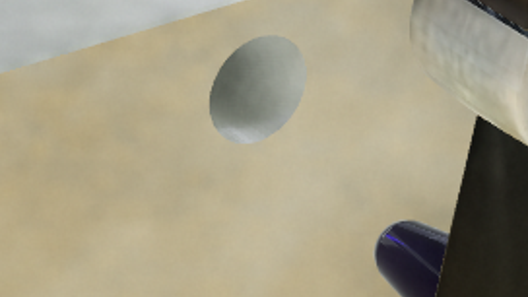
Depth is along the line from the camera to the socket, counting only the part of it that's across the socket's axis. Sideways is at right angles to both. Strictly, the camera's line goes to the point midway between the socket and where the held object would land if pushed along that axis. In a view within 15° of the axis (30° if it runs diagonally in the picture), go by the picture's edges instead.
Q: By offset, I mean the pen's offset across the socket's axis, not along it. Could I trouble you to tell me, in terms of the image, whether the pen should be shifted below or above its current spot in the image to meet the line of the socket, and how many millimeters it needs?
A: Above, 4.5 mm

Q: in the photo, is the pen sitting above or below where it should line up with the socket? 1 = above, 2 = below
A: 2

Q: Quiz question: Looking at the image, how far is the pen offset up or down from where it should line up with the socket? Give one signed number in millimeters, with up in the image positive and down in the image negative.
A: -4.5 mm
